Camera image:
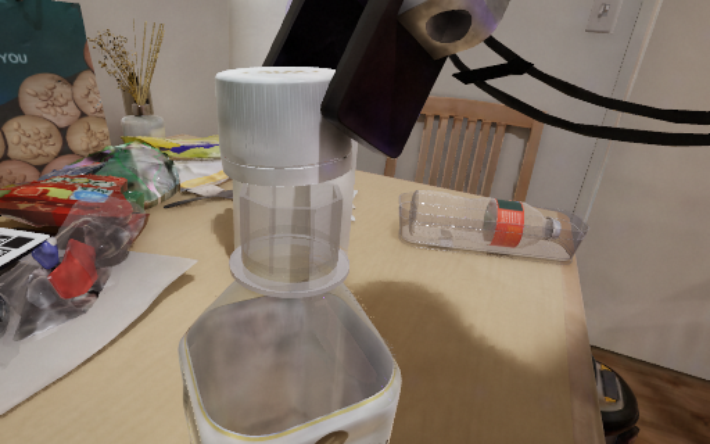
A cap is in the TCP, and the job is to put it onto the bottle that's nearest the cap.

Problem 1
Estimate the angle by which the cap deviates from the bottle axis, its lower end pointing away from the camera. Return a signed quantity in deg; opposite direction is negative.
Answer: 1
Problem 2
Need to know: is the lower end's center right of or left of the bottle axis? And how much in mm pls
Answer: Left, 1.0 mm
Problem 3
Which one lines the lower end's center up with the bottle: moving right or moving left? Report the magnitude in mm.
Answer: Right, 1.0 mm
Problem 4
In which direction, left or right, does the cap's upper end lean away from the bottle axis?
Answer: Left
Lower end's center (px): (288, 164)
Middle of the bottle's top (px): (292, 190)
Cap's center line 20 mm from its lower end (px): (283, 79)
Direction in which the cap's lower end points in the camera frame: [-0.01, 0.90, 0.43]
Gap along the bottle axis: 6.4 mm
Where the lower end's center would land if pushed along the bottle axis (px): (288, 188)
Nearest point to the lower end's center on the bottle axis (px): (292, 165)
